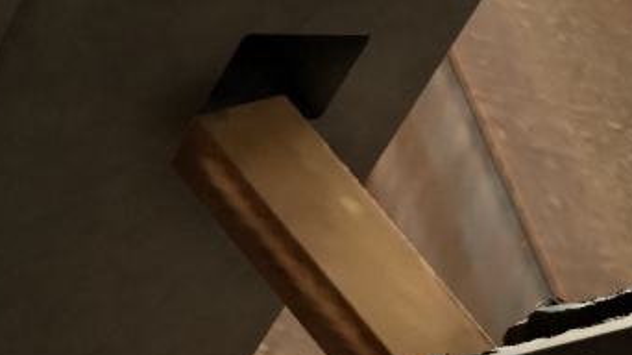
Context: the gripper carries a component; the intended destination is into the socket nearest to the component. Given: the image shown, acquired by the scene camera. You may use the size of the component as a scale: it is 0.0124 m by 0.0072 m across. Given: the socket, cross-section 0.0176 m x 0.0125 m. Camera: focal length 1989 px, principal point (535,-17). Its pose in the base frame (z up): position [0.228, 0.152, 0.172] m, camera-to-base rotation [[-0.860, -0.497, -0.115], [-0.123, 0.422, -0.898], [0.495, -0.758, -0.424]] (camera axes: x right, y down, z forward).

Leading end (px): (224,125)
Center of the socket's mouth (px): (284,78)
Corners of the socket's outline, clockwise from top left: (245,33), (372,35), (320,119), (193,123)
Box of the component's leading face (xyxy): [167, 87, 280, 164]
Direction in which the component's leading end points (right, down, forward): [-0.64, -0.67, 0.38]
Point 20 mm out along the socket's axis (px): (380,212)
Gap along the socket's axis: 3 mm
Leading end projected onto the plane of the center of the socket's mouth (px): (212,107)
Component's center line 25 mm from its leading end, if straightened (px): (345,303)

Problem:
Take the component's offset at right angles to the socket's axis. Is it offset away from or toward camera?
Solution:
Toward

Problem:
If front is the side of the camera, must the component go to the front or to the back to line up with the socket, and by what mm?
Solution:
To the back, 3 mm.

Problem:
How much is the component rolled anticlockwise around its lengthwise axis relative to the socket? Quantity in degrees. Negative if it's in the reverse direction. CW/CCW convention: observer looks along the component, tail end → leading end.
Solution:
8.0

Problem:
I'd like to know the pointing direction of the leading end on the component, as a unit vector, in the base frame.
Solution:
[0.84, -0.54, 0.03]

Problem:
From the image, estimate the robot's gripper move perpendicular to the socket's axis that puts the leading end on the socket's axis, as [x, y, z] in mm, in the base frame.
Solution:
[-5.0, -5.5, 4.0]

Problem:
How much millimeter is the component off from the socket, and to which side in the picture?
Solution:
8 mm to the left

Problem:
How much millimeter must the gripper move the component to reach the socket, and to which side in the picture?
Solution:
8 mm to the right

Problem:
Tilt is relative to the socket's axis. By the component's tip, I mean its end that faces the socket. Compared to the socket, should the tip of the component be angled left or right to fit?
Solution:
Right.

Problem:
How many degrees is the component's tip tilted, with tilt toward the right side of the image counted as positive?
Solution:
-5.1°

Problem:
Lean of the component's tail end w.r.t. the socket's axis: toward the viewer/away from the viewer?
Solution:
Away
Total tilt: 10.0 deg
